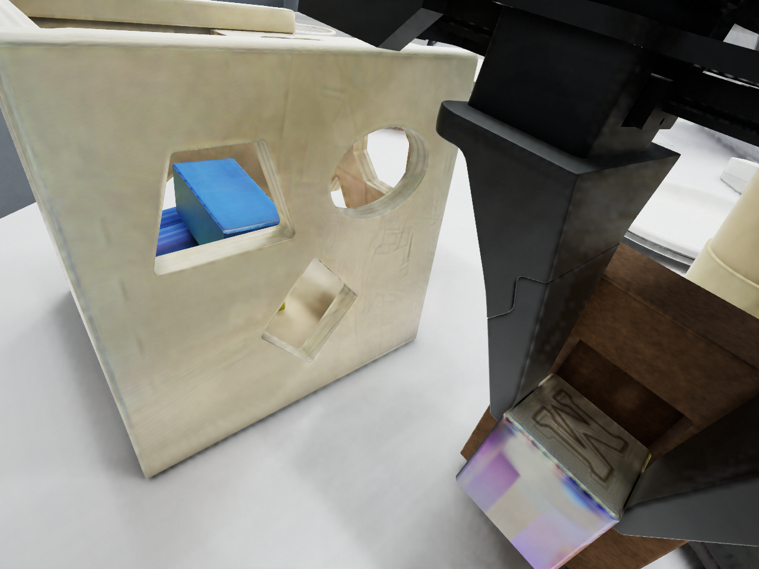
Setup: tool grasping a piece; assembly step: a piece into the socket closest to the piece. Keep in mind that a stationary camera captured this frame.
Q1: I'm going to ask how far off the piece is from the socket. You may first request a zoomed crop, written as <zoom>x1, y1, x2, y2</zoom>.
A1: <zoom>429, 239, 759, 569</zoom>
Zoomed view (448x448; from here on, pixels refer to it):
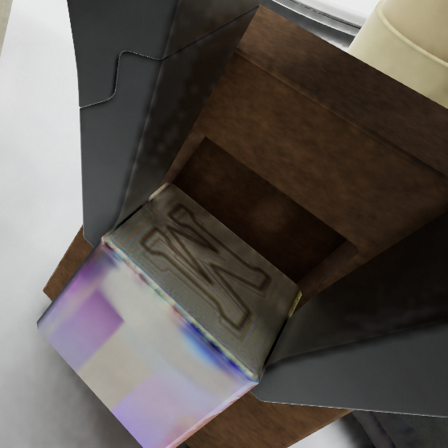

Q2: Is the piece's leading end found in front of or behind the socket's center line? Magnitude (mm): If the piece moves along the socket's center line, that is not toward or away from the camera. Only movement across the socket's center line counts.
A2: behind, 10 mm

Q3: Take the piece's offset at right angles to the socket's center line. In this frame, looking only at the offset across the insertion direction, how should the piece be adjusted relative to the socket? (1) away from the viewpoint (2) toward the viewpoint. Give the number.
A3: 2

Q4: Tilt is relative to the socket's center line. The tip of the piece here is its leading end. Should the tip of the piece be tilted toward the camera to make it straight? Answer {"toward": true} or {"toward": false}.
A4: {"toward": true}

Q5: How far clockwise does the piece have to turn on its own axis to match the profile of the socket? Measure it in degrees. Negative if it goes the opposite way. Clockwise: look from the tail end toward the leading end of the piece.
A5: -1

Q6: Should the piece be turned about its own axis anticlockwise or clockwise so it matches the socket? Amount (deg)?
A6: anticlockwise, 1°

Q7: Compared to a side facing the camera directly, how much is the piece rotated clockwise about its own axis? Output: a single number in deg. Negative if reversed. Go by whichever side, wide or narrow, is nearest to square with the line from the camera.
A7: 3

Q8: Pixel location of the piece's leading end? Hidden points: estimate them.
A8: (191, 273)

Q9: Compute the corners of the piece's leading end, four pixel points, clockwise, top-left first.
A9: (169, 178), (306, 289), (213, 368), (103, 261)

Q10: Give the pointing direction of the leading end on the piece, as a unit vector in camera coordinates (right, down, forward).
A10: [0.69, -0.18, 0.70]

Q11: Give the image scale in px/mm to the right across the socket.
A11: 5.7

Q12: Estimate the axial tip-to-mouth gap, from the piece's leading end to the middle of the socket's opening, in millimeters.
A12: 5 mm

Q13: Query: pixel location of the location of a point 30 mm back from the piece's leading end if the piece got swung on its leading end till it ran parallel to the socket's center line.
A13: (112, 362)

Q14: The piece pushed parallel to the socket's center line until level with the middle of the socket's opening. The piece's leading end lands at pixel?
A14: (203, 260)
